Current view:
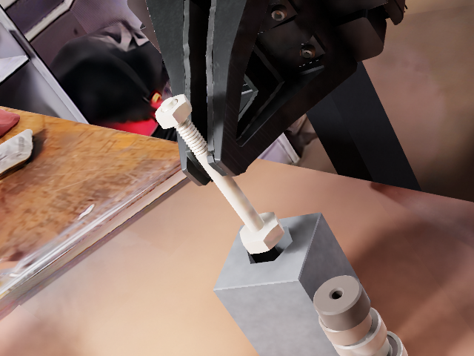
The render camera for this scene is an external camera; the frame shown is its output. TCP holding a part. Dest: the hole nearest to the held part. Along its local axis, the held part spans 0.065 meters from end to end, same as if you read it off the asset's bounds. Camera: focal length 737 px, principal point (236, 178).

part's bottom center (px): (266, 238)
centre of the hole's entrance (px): (268, 244)
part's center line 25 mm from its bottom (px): (231, 190)
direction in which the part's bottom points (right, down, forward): [0.51, 0.72, 0.48]
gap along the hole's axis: 8 mm
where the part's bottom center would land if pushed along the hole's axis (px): (276, 254)
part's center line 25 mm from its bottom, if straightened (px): (234, 188)
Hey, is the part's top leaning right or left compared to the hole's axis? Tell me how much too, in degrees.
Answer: 3° left
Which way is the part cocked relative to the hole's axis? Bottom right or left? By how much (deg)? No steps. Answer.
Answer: 3° right
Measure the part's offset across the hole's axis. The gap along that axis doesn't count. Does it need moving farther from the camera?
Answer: Yes.
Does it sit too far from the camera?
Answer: No.
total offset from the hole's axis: 8 mm
